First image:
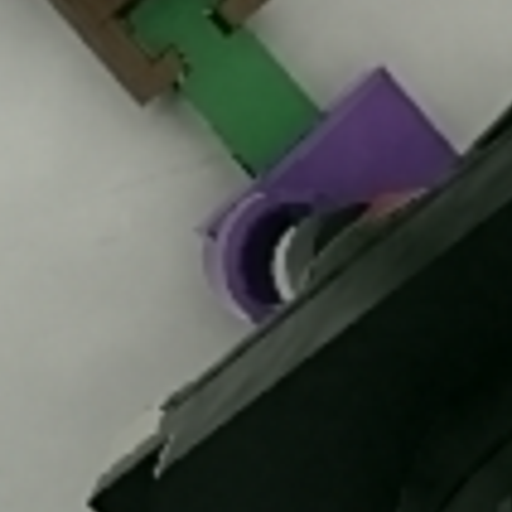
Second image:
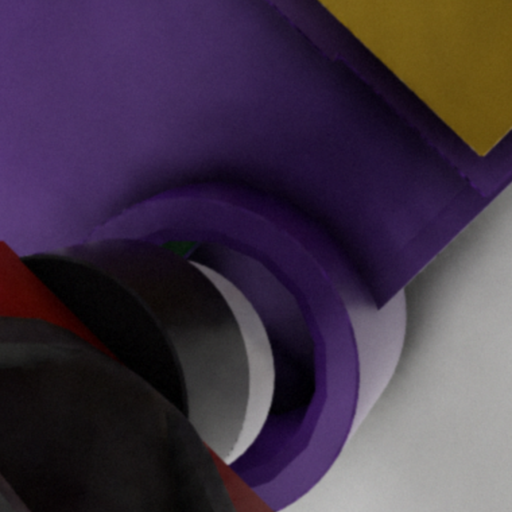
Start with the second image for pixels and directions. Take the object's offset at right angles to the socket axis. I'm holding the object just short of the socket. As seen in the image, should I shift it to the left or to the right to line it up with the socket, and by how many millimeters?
To the left, 1.0 mm

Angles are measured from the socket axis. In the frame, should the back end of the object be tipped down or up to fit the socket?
down

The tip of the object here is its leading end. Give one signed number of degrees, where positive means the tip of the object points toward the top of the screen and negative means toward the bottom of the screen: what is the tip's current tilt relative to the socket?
-5

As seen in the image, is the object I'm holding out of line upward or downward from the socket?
upward

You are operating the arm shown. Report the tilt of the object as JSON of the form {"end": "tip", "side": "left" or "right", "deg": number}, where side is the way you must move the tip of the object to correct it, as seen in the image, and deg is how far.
{"end": "tip", "side": "left", "deg": 3}
